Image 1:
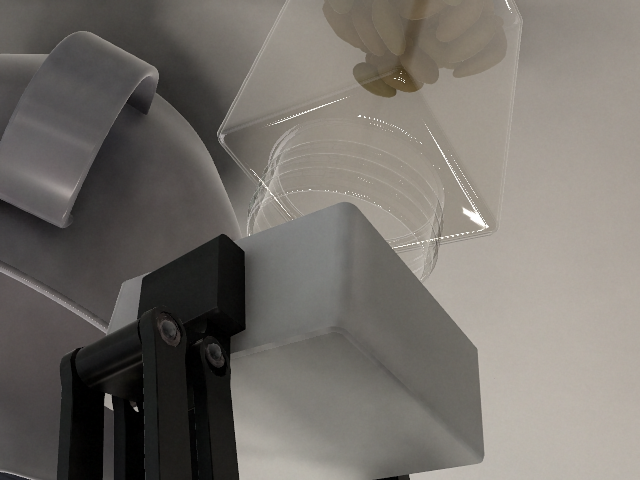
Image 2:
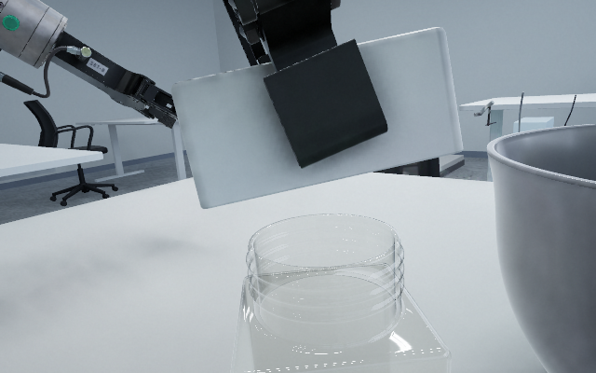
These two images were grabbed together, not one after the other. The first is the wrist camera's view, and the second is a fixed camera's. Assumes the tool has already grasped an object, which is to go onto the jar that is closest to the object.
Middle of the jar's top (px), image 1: [336, 254]
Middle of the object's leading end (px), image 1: [304, 318]
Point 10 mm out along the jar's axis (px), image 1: [326, 287]
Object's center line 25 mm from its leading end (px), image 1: [292, 426]
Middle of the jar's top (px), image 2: [323, 236]
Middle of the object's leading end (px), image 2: [319, 167]
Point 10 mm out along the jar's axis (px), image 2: [321, 204]
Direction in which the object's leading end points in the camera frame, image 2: [0.21, 0.97, 0.15]
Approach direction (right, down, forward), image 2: [0.07, 0.97, 0.23]
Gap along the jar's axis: 22.0 mm
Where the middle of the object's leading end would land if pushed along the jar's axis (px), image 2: [323, 241]
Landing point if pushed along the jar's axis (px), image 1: [328, 242]
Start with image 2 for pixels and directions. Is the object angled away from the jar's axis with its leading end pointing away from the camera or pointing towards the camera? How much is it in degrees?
Towards, 4°
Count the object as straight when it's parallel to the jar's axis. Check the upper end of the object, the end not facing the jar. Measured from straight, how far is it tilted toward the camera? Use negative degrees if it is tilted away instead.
-4°
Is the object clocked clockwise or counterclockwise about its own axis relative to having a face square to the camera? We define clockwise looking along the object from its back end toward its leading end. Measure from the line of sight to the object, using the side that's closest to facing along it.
Counterclockwise
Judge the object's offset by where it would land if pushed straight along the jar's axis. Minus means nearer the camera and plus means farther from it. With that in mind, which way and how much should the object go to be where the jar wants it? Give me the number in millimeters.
+4.4 mm
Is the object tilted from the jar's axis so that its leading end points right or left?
Right
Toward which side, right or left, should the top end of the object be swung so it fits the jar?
right
